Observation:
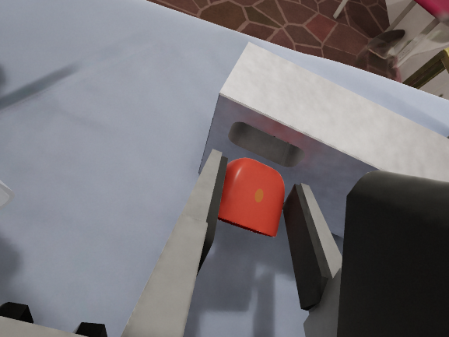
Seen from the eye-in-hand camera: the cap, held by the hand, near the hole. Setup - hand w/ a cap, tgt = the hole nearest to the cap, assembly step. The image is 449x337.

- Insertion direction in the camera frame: [0.31, -0.76, 0.57]
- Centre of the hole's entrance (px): (265, 146)
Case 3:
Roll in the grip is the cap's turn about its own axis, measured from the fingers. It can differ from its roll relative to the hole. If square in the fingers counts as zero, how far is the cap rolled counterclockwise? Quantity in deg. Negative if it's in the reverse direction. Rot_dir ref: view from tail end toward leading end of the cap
-14
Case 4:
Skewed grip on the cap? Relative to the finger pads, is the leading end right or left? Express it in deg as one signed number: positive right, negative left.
0
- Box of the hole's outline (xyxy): [225, 117, 310, 169]
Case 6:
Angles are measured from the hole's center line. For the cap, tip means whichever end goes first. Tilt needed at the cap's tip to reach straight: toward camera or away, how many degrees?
Away, 9°
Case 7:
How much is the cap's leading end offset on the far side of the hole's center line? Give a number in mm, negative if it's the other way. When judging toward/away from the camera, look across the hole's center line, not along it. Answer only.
4.4
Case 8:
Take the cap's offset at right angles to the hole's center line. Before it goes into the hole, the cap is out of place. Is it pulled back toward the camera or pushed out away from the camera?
Pushed out
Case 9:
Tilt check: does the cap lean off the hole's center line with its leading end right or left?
Left
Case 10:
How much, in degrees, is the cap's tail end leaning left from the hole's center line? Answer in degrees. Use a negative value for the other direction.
-4
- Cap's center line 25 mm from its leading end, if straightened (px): (236, 222)
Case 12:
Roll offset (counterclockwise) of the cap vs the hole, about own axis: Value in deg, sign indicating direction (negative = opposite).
-18
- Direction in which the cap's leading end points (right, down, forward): [0.27, -0.85, 0.44]
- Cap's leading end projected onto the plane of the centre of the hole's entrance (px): (263, 150)
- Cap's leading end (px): (258, 164)
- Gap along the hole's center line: 7.2 mm
